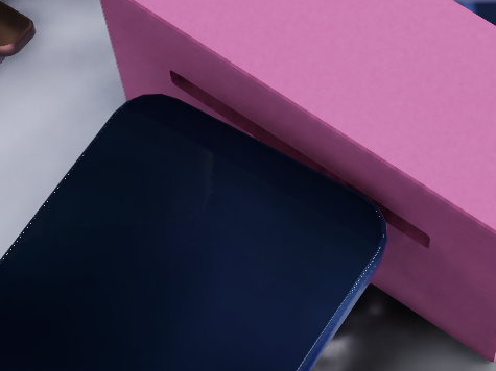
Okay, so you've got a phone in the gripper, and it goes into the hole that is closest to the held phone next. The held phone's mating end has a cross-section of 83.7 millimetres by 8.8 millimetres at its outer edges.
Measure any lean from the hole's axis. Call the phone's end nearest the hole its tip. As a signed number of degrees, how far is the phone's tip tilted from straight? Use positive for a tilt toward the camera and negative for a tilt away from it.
-7°
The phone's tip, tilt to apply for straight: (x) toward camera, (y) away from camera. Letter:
x
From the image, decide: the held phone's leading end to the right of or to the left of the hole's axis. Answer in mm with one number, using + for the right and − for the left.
-6.7
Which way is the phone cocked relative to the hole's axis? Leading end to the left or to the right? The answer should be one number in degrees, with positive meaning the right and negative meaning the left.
-2
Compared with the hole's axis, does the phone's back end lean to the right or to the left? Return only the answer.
Right
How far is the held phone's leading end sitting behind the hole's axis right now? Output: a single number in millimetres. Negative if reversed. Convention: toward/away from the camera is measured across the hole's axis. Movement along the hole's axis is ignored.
-4.2
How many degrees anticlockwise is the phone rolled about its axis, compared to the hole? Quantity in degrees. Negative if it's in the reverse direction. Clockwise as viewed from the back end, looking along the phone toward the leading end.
4
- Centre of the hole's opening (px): (296, 157)
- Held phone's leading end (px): (269, 151)
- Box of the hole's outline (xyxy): [169, 67, 430, 249]
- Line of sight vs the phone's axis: 66°
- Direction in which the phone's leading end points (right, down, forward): [0.55, -0.74, 0.39]
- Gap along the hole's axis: 4.6 mm
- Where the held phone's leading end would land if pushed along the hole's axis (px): (279, 138)
